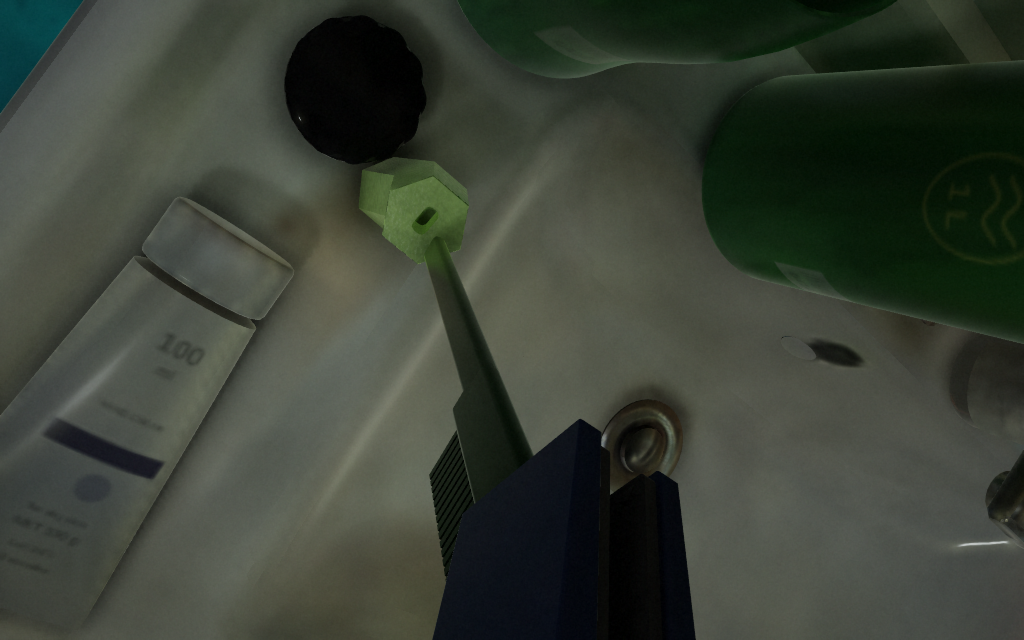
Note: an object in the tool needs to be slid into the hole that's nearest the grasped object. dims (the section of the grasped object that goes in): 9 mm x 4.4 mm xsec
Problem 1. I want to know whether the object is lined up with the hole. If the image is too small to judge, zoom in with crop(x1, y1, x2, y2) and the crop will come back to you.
crop(360, 200, 470, 310)
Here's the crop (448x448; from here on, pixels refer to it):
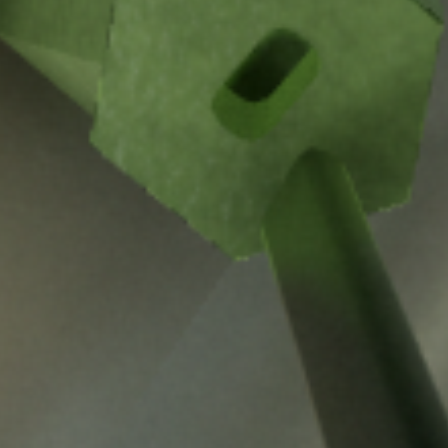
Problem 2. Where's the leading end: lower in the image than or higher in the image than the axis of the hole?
Lower
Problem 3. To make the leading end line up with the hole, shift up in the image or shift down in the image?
Up
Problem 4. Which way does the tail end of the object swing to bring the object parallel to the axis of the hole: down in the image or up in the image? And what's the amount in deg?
1° down
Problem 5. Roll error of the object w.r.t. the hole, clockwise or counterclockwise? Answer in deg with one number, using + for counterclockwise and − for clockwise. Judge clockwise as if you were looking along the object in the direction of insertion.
11
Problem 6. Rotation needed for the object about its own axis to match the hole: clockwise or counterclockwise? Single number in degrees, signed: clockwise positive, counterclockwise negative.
11
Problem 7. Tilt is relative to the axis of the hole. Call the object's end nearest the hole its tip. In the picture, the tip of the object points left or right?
left
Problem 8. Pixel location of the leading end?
(301, 195)
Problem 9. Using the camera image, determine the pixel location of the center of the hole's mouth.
(266, 84)
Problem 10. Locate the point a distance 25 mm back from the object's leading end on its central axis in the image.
(327, 269)
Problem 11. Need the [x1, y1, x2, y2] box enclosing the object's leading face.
[259, 144, 343, 247]
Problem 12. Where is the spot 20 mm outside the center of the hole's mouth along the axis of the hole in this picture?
(260, 140)
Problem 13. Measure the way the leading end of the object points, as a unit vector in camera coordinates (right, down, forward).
[-0.16, -0.30, 0.94]
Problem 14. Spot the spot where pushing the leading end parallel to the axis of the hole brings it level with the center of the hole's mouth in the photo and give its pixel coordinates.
(302, 186)
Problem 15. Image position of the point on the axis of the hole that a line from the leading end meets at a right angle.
(265, 93)
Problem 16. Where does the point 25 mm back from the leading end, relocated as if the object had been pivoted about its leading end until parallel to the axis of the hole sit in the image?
(297, 276)
